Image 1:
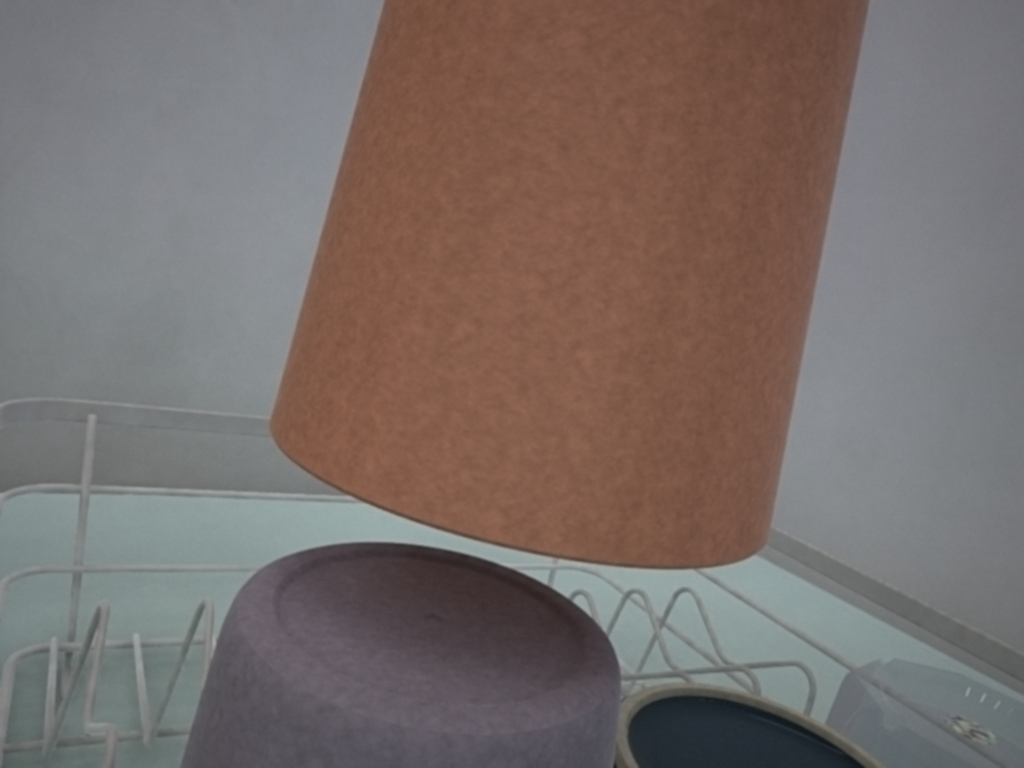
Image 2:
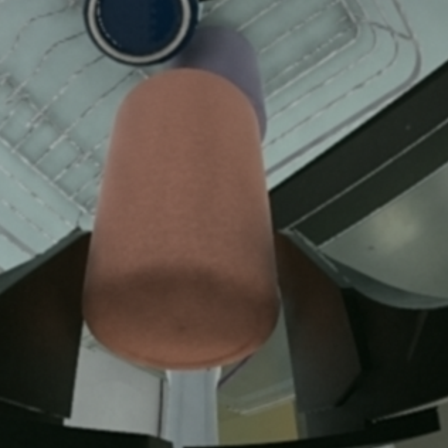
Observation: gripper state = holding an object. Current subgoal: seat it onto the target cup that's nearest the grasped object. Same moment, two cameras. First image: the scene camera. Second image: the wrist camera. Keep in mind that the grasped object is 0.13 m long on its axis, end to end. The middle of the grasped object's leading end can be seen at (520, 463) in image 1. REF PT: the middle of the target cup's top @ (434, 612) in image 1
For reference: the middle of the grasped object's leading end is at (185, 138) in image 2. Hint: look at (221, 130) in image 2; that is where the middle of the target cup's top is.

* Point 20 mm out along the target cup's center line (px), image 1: (460, 491)
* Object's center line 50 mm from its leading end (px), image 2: (184, 187)
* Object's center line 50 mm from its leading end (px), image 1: (584, 183)
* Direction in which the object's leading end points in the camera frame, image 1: [-0.22, 0.96, 0.15]
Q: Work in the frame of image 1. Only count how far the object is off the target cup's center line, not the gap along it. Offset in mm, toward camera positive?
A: -21.2 mm
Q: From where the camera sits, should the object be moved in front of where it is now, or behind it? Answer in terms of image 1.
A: in front
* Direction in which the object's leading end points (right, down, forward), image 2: [-0.01, -0.60, 0.80]
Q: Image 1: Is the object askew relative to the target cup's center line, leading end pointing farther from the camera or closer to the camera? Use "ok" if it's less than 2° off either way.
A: ok
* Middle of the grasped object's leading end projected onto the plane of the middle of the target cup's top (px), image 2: (186, 123)
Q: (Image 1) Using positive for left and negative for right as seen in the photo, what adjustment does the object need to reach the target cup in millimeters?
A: +8.6 mm
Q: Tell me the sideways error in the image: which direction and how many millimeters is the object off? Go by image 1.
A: Right, 8.6 mm
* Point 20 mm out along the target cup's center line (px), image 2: (223, 145)
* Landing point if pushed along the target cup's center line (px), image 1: (495, 573)
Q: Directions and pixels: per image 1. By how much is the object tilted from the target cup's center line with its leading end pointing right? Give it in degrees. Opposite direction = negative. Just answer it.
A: 0
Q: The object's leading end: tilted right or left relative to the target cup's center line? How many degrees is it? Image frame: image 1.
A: 0°
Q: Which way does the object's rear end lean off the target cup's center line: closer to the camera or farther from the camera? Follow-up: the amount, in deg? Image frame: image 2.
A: 0°
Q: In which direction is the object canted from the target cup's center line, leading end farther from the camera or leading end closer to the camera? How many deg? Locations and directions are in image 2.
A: 0°
